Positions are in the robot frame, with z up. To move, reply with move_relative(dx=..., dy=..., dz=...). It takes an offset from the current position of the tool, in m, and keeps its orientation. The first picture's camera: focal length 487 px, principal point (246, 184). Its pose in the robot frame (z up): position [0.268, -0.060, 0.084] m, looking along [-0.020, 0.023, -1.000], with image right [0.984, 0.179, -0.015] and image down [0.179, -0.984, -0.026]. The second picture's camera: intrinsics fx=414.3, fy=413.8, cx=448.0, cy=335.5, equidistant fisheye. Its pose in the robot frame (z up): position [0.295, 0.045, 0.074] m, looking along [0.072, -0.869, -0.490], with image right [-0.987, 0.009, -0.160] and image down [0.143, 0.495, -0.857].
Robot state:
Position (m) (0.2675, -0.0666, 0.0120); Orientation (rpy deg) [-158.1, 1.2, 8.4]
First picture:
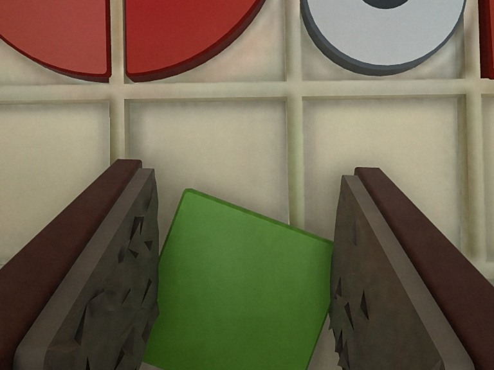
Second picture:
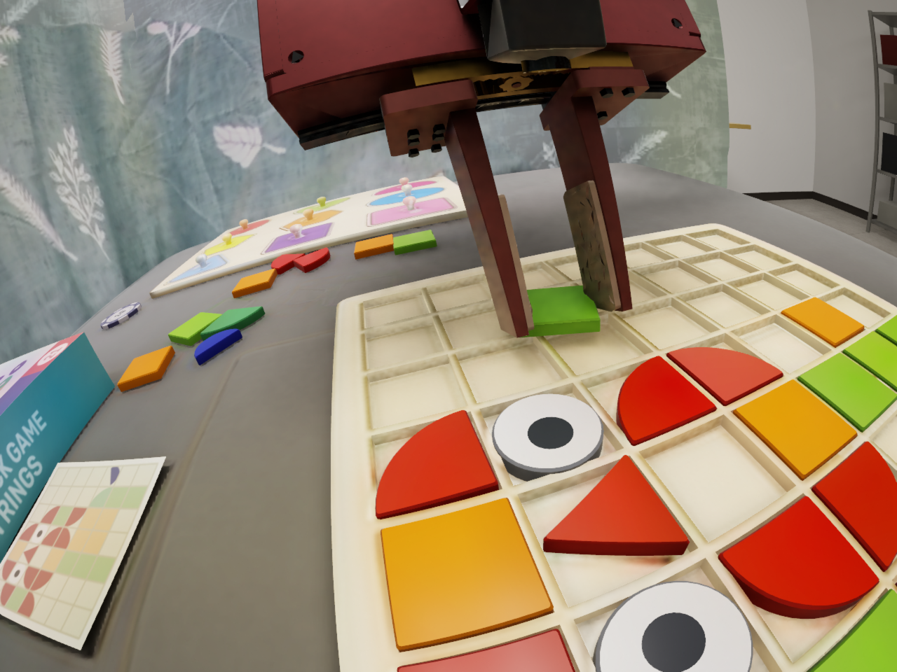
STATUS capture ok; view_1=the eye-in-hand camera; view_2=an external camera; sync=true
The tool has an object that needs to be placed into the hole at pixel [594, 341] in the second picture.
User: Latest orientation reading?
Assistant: [-158.1, 1.2, 8.4]
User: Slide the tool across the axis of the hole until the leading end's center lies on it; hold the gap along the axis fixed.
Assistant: move_relative(dx=-0.0081, dy=0.0166, dz=0.0000)
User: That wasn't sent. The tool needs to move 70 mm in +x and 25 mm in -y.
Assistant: move_relative(dx=0.0700, dy=-0.0250, dz=0.0000)
